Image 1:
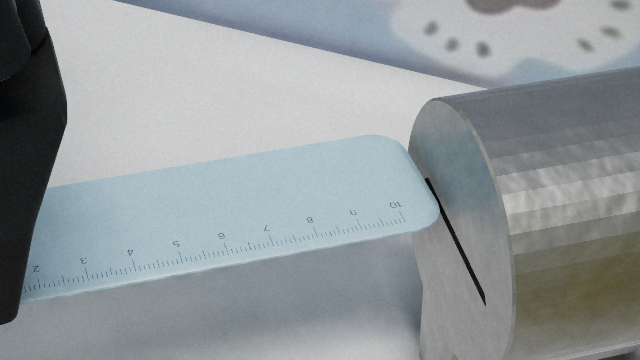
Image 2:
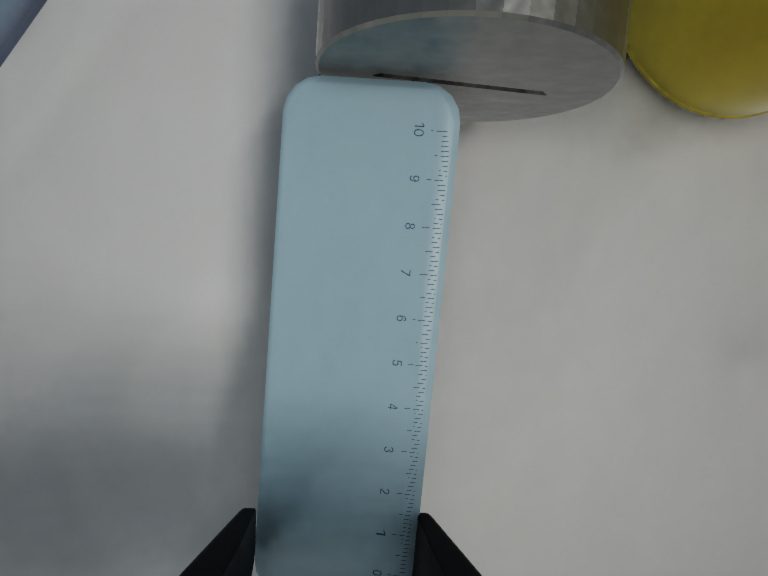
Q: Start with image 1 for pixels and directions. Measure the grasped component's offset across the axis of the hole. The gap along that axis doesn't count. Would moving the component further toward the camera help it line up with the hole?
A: Yes
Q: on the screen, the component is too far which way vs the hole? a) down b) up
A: b
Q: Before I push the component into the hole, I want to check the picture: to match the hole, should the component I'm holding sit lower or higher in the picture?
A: lower
